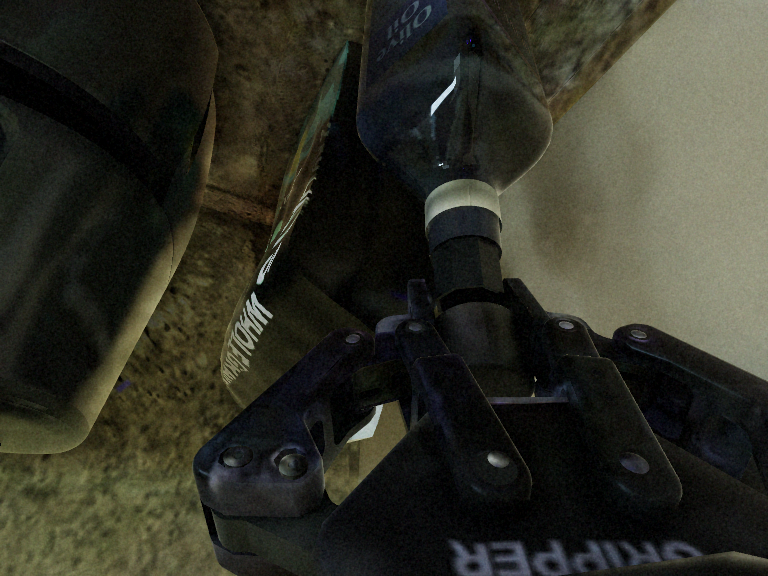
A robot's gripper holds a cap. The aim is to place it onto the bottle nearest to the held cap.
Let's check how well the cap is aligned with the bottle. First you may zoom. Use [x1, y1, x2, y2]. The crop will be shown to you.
[420, 250, 620, 450]
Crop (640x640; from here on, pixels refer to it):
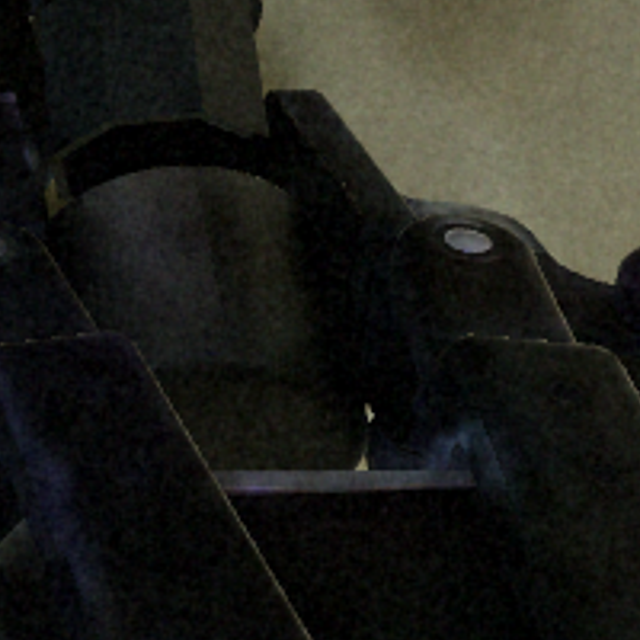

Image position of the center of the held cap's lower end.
x=169, y=263

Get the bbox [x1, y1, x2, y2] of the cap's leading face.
[26, 164, 315, 350]

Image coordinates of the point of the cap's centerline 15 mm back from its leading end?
x=189, y=373

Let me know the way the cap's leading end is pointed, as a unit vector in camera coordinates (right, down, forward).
[0.01, -0.69, 0.72]

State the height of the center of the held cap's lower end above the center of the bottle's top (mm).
12.6

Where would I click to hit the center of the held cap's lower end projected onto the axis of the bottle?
x=169, y=267

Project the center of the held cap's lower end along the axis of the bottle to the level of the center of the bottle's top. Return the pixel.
x=159, y=165

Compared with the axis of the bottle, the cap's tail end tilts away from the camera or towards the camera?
Towards

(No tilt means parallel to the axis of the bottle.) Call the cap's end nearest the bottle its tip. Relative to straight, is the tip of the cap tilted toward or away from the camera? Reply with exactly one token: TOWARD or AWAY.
AWAY

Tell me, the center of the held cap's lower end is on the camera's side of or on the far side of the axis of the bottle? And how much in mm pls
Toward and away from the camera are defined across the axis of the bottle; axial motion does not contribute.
1.0 mm to the camera's side
